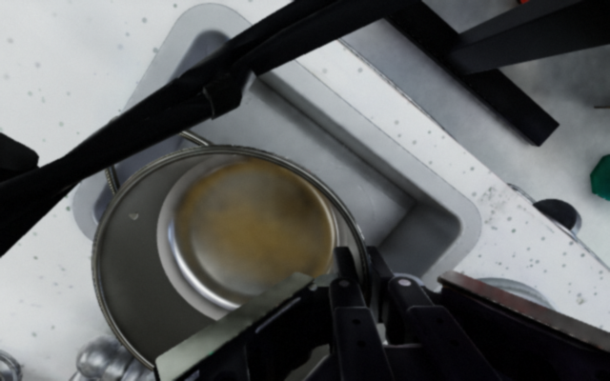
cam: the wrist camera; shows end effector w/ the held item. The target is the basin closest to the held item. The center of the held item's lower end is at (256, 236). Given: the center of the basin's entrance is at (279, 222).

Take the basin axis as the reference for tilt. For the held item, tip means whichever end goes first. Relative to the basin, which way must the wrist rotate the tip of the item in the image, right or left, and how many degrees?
Left, 4.0 degrees
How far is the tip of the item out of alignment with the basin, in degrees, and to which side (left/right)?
4.0 degrees, right
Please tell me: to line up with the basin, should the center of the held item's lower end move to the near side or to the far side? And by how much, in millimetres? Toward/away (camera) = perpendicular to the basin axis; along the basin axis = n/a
near side, 6.4 mm
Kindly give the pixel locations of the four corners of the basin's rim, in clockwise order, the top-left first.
(205, 17), (471, 227), (334, 372), (83, 217)
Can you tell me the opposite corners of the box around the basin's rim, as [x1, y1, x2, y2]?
[83, 17, 471, 372]
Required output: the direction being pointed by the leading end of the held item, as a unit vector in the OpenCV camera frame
[0.05, -0.23, 0.97]
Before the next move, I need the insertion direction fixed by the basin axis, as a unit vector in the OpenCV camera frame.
[-0.01, -0.26, 0.97]
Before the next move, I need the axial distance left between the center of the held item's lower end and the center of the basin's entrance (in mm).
19.0 mm
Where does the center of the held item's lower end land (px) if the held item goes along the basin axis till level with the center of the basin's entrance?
(259, 226)
